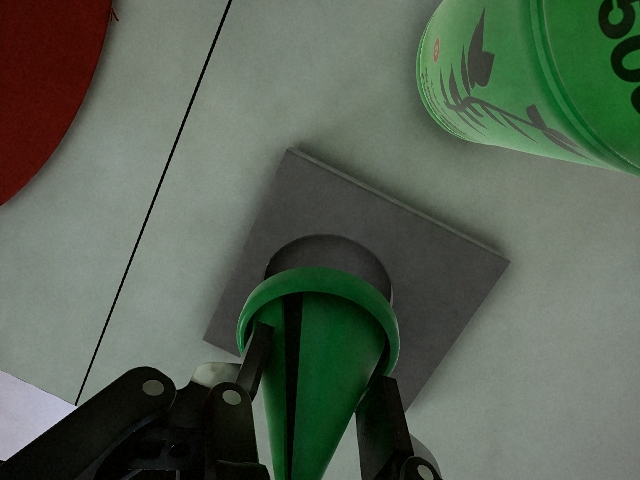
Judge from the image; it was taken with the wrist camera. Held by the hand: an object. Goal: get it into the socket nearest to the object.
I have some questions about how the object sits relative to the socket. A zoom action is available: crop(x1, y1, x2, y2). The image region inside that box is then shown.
crop(170, 100, 550, 480)
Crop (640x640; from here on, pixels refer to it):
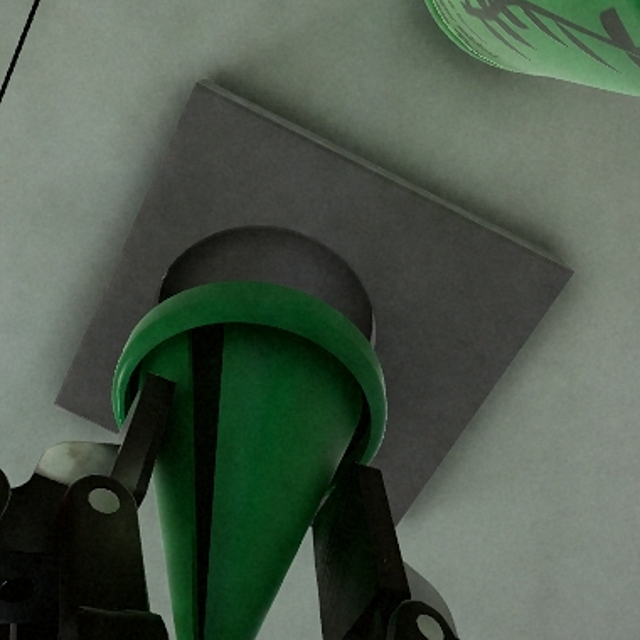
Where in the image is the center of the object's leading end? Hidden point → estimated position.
(250, 390)
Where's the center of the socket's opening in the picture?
(260, 333)
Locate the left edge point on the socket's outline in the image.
(150, 310)
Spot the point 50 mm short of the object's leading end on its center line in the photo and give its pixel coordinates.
(225, 563)
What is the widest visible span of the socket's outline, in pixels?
226 px
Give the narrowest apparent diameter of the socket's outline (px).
204 px
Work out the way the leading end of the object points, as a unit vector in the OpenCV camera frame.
[0.10, -0.49, 0.87]
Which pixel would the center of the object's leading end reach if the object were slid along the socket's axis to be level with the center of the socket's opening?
(262, 332)
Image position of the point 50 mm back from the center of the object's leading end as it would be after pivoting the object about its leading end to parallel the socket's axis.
(223, 524)
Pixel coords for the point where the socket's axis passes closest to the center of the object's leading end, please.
(249, 391)
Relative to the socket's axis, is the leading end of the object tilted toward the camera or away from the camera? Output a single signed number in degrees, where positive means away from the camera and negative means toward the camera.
-12
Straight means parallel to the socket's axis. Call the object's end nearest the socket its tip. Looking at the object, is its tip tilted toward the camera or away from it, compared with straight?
toward
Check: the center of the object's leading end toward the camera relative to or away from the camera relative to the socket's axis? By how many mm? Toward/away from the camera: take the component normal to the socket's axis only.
0 mm
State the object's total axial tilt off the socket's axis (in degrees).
12 degrees
